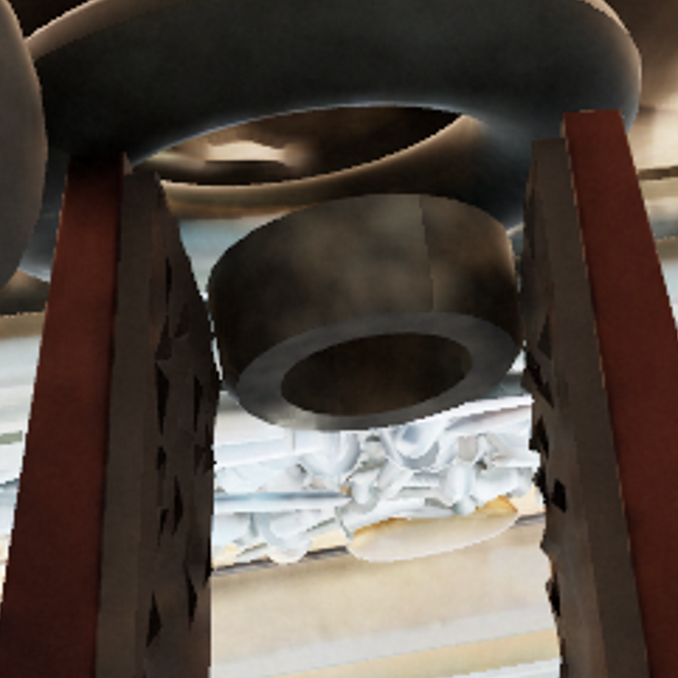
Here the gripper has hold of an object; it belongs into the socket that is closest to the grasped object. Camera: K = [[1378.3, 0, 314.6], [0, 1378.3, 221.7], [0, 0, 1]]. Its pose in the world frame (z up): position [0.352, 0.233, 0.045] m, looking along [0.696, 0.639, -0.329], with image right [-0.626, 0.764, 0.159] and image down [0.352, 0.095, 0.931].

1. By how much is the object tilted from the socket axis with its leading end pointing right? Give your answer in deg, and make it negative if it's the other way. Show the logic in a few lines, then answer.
Leading end at (359, 275)
10 mm back along its center line: (380, 398)
If it were straight, that would be at (382, 405)
The difference has a component of 1.6 px left
At about 13.94 px/mm, that's 1.6 / 13.94 = 0.1 mm
Its tail end leans asin(0.1 / 10) = 1° that way, so its leading end points right
So: 1

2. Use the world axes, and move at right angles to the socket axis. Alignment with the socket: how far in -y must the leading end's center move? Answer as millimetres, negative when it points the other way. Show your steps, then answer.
Move right ≈ -3.0 mm, along [-0.68, 0.73, 0.00]
Move away from the camera ≈ -2.2 mm, along [0.73, 0.68, 0.00]
y: -3.0 × 0.73 + -2.2 × 0.68 = -3.7 mm
So: 3.7

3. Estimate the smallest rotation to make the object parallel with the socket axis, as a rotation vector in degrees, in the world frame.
[-8, 7, 0]

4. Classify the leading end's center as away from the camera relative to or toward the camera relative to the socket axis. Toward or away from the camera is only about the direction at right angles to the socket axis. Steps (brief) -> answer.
Leading end at (359, 275), socket at (306, 208)
Gap along the axis ≈ 5.1 mm
Pushed straight in, it lands at (347, 211)
Its miss has a component of 10.0 px away from the camera
Scale that way ≈ 4.46 px/mm
Offset = 10.0 / 4.46 = 2.2 mm
So: away

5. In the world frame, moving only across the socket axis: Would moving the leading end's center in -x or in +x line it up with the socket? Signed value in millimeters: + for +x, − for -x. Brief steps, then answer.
Move right ≈ -3.0 mm, along [-0.68, 0.73, 0.00]
Move away from the camera ≈ -2.2 mm, along [0.73, 0.68, 0.00]
x: -3.0 × -0.68 + -2.2 × 0.73 = 0.4 mm
So: 0.4

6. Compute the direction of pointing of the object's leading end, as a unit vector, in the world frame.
[0.13, 0.14, -0.98]

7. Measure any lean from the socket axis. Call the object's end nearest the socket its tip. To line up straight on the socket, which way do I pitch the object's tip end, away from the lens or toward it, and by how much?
Toward the lens, 11°
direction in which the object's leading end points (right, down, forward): [-0.13, -0.86, 0.50]
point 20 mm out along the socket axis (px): (351, 474)
